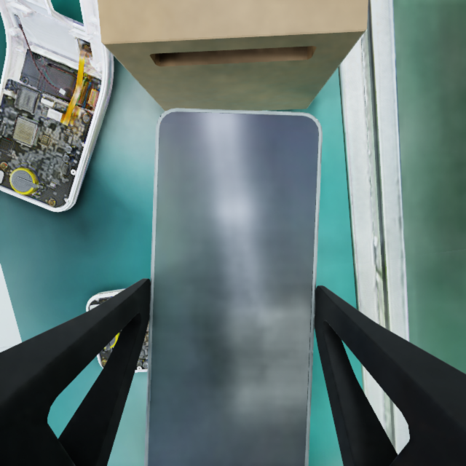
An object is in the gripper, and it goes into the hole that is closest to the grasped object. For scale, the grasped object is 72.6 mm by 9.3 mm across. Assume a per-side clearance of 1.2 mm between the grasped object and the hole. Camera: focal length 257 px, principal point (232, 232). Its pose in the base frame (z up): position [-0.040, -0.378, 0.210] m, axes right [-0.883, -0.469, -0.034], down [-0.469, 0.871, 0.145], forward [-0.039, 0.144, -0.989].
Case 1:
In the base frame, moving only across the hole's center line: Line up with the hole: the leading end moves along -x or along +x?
+x

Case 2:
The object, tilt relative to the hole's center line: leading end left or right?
Right

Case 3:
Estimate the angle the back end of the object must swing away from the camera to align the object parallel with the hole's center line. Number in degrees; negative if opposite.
8

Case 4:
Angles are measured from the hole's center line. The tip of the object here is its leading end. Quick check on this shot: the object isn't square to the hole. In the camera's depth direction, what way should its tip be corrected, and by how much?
Toward the camera, 8°

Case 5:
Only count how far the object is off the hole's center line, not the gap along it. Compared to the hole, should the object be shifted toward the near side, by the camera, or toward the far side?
Toward the far side, 8.3 mm.

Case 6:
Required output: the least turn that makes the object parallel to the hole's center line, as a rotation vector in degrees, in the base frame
[-7, -4, 3]

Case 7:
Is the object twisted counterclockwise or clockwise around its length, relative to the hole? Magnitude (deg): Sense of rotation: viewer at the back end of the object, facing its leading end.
Clockwise, 1°

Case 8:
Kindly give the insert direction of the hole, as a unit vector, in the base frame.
[0.49, -0.87, 0.00]
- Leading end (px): (239, 113)
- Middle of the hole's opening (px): (232, 56)
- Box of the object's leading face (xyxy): [165, 106, 314, 120]
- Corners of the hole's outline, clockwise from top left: (148, 53), (317, 45), (310, 59), (157, 66)
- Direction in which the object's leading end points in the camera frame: [0.04, -1.00, -0.01]
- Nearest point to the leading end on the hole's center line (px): (234, 119)
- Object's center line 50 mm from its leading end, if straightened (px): (241, 224)
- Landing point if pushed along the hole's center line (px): (237, 46)
